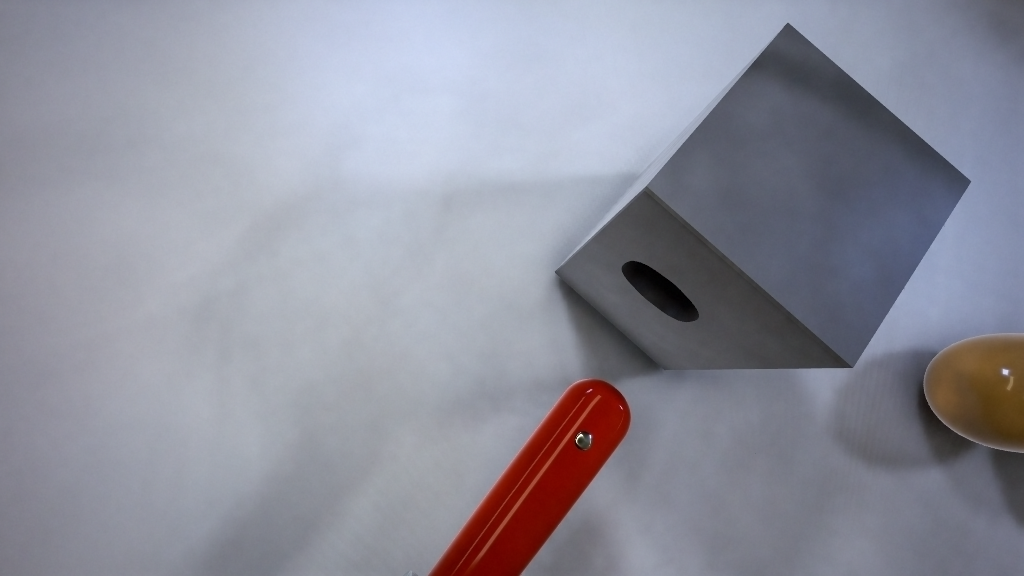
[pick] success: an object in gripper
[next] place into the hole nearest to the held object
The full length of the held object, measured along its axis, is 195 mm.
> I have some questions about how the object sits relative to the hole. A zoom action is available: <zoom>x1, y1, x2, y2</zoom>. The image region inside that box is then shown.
<zoom>410, 96, 890, 576</zoom>
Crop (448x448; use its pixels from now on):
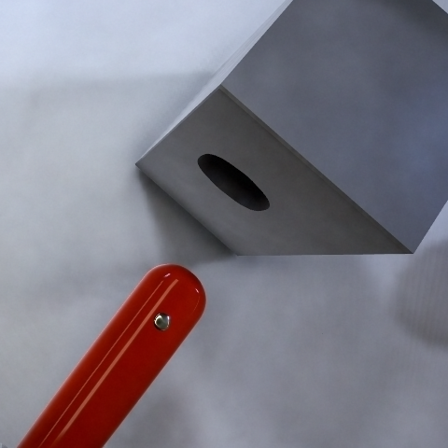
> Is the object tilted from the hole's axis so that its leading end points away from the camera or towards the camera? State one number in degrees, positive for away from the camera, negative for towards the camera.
0
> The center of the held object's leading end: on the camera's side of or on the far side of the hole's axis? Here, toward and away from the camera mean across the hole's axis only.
Far side
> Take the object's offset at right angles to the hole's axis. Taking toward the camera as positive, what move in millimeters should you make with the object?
4 mm
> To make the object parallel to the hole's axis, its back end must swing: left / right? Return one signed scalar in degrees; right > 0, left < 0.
-1
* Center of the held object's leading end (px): (190, 272)
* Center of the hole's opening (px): (232, 183)
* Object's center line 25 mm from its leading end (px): (137, 342)
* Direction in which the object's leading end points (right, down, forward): [0.64, -0.73, 0.22]
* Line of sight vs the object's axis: 79°
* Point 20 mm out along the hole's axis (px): (192, 233)
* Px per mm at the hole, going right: 3.4
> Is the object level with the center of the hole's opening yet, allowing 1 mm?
No
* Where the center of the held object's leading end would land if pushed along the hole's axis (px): (247, 199)
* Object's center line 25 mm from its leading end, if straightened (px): (136, 342)
